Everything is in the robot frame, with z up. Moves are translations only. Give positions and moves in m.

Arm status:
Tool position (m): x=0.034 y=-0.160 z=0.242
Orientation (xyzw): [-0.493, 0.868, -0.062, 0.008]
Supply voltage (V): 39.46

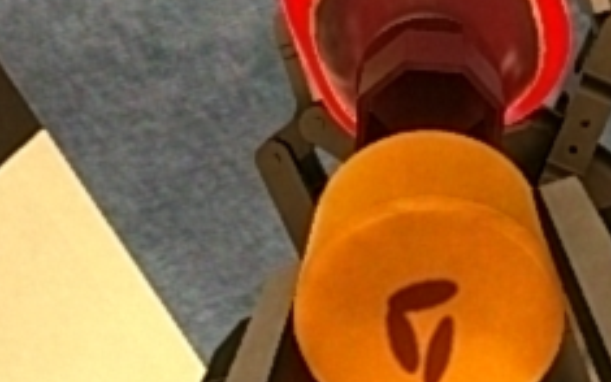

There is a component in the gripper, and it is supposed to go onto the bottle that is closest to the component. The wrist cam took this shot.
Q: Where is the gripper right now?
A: x=0.034 y=-0.160 z=0.242
